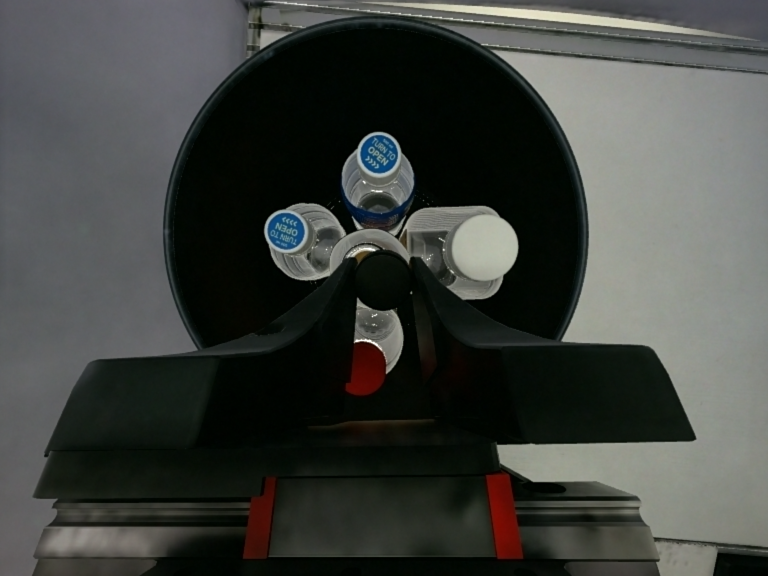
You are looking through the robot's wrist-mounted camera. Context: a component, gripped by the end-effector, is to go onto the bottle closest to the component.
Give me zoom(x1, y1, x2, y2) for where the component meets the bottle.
zoom(300, 220, 420, 340)
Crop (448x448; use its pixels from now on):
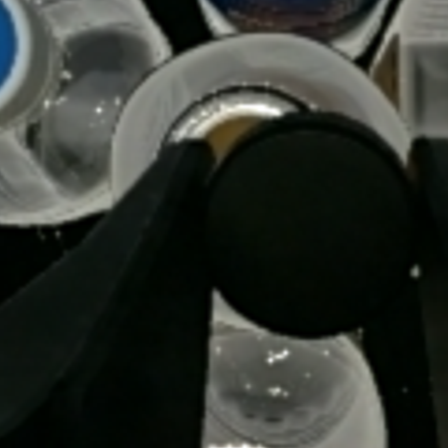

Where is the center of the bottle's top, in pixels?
(242, 181)

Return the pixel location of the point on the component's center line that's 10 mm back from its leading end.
(308, 233)

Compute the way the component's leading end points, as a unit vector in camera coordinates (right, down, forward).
[0.02, -0.26, 0.96]

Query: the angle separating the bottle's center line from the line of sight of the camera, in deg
4

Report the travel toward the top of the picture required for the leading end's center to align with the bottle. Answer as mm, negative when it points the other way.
4.8

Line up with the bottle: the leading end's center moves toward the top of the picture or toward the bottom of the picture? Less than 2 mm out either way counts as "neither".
up

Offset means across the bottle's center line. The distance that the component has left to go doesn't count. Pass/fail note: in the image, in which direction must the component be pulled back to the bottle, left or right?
Left

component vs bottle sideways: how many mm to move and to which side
10.2 mm, left

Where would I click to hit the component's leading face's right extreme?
(417, 216)

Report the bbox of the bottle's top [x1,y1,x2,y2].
[159, 97, 326, 264]

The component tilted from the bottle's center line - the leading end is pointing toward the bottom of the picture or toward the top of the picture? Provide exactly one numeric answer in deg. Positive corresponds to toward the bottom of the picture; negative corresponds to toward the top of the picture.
-11

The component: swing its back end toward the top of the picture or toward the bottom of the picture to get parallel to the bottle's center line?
up

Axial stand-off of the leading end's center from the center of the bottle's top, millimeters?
Hard to tell from nearly end-on: roughly 3 to 19 mm. A look from the side would help.

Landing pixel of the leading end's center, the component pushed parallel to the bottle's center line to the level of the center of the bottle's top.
(311, 213)

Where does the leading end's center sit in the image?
(310, 215)

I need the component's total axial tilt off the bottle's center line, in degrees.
11
